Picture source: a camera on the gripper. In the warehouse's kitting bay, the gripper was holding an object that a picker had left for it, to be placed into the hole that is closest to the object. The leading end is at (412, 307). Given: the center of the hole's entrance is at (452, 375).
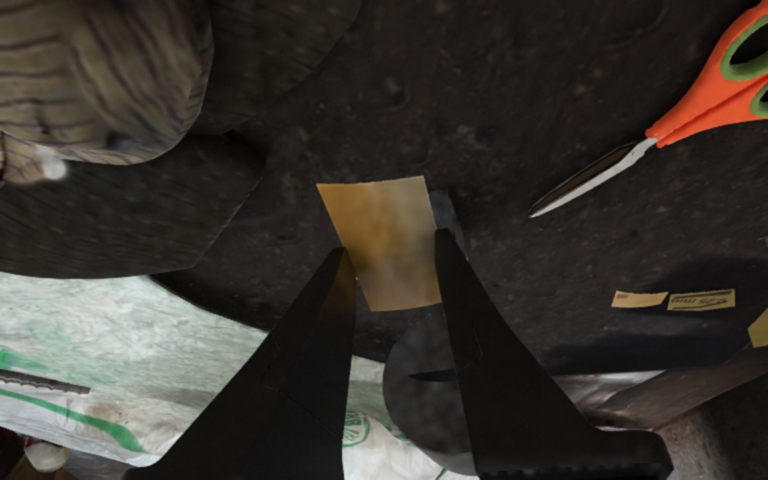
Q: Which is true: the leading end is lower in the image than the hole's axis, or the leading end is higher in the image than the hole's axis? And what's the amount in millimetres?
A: higher, 15.5 mm
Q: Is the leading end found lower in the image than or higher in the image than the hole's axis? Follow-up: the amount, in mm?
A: higher, 15.5 mm
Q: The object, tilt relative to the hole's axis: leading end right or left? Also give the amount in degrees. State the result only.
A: right, 1 degree
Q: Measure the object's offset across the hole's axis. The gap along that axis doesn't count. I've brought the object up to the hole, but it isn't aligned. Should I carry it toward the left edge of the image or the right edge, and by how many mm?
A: The right edge, 6.9 mm
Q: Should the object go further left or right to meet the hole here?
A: right
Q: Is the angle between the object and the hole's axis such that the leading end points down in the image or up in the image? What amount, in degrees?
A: down, 18 degrees
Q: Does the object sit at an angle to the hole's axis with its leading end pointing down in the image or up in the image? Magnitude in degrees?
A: down, 18 degrees
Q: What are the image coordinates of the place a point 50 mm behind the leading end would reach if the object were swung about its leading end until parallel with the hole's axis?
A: (354, 214)
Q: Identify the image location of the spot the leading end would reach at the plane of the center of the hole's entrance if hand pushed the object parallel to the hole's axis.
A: (429, 335)
